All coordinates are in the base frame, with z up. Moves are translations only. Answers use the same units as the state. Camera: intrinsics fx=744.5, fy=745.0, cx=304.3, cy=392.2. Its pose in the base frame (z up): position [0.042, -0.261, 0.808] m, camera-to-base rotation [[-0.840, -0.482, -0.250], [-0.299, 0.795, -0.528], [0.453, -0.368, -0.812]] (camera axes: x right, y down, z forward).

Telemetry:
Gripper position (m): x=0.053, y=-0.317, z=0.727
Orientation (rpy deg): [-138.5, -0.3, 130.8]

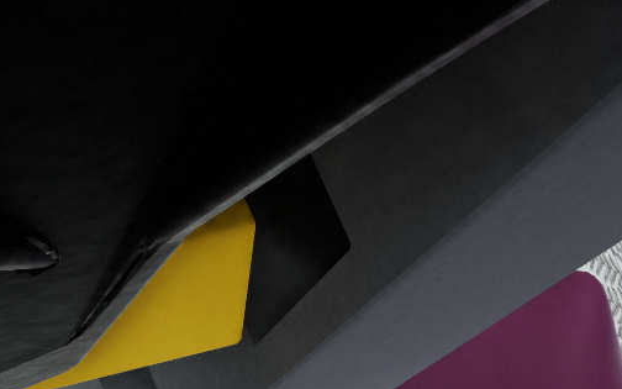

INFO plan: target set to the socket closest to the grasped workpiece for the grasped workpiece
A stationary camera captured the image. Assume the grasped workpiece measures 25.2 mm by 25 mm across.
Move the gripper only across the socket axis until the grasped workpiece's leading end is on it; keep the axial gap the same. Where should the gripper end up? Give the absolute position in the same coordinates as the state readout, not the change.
x=0.053, y=-0.317, z=0.727
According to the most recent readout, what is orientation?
[-138.5, -0.3, 130.8]
